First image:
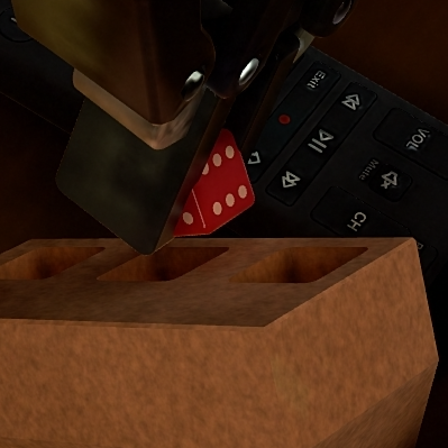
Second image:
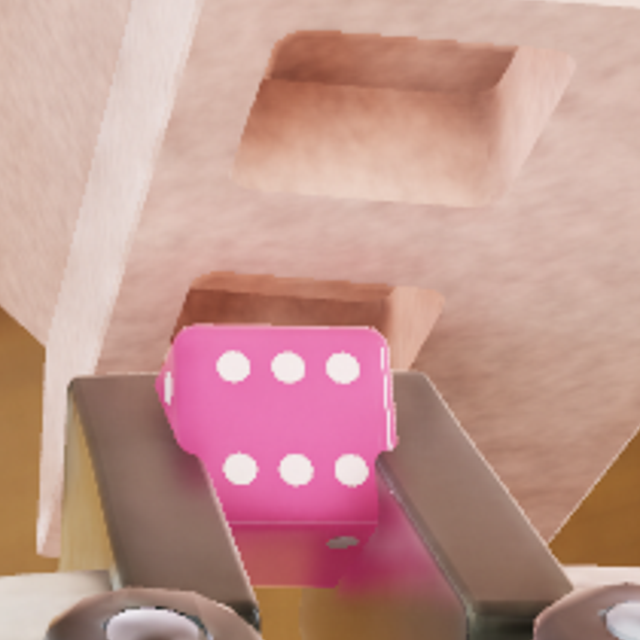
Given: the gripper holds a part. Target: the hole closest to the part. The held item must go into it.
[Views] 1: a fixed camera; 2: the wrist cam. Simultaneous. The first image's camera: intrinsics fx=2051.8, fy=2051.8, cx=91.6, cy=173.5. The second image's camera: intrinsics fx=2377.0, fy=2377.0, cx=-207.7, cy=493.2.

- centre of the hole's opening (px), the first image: (163, 263)
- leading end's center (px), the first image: (204, 222)
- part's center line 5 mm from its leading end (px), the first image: (194, 194)
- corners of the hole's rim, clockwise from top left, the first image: (91, 280), (155, 246), (235, 246), (171, 281)
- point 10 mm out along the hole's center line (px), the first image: (150, 206)
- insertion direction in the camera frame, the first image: [0.22, 0.96, 0.20]
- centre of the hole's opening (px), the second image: (296, 339)
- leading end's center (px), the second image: (260, 361)
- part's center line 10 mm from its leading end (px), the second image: (271, 500)
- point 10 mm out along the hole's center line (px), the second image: (297, 467)
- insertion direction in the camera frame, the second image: [0.08, -0.91, 0.41]
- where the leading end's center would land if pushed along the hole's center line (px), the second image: (260, 285)
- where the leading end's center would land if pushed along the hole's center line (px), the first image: (211, 255)
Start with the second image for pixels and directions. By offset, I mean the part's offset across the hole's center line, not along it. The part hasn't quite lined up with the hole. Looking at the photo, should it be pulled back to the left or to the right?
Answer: It should be pulled back to the right.
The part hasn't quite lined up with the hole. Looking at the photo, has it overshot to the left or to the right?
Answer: It has overshot to the left.
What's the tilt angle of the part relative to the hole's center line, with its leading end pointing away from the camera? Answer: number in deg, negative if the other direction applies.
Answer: -4.3
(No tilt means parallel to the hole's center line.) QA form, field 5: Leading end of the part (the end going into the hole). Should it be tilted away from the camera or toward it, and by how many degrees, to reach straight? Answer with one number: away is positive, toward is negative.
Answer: 4.3°
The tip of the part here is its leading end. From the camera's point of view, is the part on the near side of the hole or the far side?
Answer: The near side.
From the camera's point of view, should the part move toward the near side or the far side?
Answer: Toward the far side.
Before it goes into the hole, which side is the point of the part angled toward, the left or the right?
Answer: It's angled toward the left.
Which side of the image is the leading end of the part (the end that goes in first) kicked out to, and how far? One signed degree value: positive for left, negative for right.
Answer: 4.1°
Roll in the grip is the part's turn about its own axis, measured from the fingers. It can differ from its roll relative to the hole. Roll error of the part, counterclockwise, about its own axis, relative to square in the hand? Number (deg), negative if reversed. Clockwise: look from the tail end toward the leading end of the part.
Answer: -2.0
